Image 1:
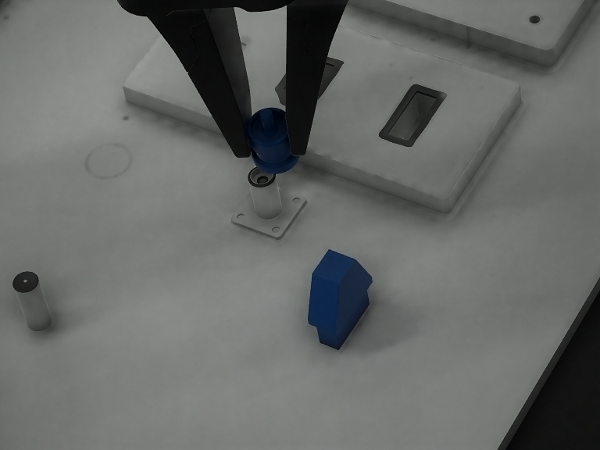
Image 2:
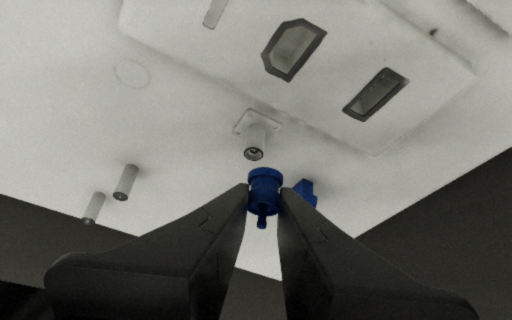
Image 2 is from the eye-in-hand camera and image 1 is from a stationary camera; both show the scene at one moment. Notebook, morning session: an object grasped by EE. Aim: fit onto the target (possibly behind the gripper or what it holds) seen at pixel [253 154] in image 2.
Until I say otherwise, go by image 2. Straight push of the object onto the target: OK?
Not yet. Tilt the object's rear end 9.8° nearer to the camera, pivoting on its leading end. Shift the object 6.0 mm to the left and 0.5 mm nearer to the camera. Then slide it straight on.
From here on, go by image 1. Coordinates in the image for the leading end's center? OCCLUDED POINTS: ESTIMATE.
[276, 153]
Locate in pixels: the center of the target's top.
[261, 175]
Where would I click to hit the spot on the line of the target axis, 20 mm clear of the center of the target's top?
[251, 130]
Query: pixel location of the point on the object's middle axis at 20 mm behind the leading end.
[266, 117]
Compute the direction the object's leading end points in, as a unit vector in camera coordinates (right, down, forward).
[0.14, 0.49, 0.86]
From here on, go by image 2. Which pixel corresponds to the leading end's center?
[265, 175]
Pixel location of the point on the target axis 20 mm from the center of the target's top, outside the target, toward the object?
[248, 193]
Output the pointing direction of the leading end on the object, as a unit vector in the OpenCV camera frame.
[0.09, -0.85, 0.52]
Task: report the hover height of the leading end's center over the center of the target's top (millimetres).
10.1 mm
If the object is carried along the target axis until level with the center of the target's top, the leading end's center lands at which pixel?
[267, 157]
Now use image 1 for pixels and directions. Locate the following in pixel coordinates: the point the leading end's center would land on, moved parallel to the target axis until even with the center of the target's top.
[281, 176]
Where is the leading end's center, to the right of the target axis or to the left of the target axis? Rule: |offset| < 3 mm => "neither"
Right
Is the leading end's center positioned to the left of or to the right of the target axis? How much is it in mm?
Right, 5.7 mm
